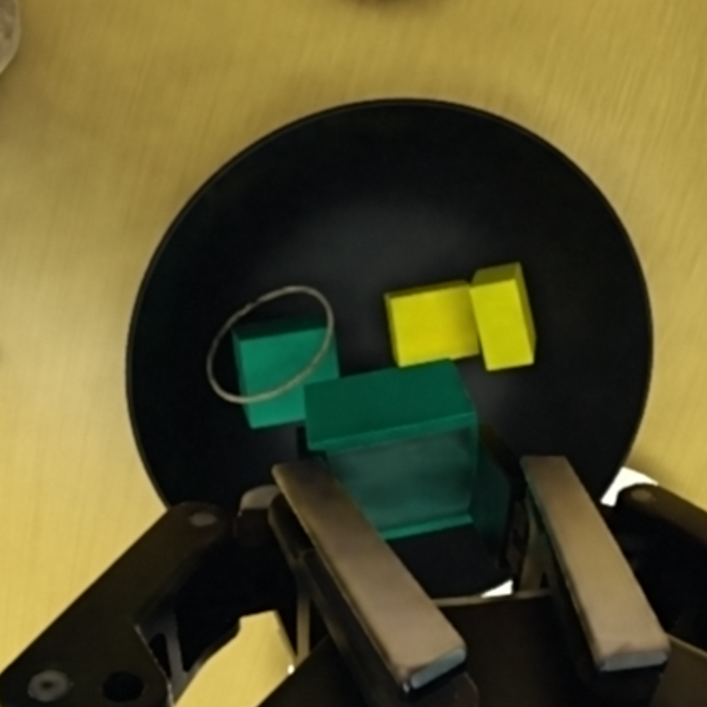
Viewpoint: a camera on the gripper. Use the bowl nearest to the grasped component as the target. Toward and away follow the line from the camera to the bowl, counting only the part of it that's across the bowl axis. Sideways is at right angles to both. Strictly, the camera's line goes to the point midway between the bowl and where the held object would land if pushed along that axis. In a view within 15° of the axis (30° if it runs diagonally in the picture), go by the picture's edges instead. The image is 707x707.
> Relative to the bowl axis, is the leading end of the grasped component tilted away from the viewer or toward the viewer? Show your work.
If it were straight, the grasped component would be seen about 24° from end-on
It's seen about 37° from end-on
Its rear end leans 37 - 24 = 13° away from the viewer, so its leading end points toward the viewer
So: Toward
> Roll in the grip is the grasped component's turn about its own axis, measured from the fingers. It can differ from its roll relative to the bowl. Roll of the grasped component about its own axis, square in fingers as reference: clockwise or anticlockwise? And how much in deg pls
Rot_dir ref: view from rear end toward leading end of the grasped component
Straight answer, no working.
11° anticlockwise
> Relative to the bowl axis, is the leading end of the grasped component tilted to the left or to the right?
Right
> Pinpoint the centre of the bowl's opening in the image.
(411, 390)
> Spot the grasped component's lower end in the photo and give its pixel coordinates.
(385, 423)
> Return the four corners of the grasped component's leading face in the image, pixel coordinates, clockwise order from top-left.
(302, 383), (450, 355), (458, 459), (325, 484)
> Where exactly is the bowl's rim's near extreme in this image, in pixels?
(265, 143)
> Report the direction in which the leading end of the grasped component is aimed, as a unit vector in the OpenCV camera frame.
[0.00, -0.52, 0.86]
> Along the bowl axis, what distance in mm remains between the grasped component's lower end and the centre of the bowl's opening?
13.4 mm
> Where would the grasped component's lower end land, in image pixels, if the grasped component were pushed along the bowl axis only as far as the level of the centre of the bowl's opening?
(377, 407)
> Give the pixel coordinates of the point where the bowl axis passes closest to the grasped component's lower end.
(421, 405)
